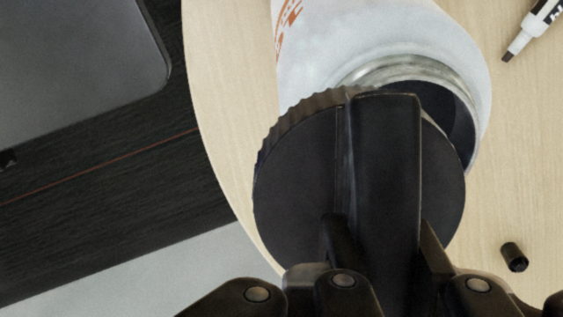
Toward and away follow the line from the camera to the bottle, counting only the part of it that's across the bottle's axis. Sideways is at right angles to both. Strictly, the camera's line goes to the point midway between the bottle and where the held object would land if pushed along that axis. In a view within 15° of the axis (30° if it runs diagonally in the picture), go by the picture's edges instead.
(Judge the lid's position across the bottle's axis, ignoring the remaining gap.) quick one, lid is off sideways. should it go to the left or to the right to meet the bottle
to the right
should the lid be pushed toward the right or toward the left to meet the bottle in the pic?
toward the right
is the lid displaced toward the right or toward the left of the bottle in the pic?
toward the left
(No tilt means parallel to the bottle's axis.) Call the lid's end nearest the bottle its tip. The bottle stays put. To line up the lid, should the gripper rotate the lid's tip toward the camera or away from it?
Rotate the tip 6° toward the camera.
